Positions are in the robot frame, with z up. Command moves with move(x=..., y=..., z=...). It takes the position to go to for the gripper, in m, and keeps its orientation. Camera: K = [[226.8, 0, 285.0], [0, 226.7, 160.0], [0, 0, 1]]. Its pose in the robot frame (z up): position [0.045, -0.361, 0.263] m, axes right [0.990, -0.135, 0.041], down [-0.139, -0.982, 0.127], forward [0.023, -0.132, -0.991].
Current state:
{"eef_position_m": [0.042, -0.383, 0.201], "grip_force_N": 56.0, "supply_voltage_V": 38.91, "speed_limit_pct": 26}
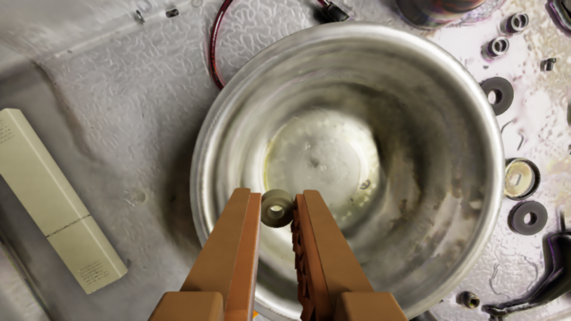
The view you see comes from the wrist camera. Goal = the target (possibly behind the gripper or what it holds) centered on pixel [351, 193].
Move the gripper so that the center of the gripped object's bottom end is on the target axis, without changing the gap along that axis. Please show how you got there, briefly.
Now at [0.042, -0.383, 0.201]
Move by [0.032, -0.011, 0.000]
x: 0.042 + 0.032 = 0.074
y: -0.383 - 0.011 = -0.394
z: 0.201 + 0.000 = 0.201
So: move(x=0.074, y=-0.394, z=0.201)
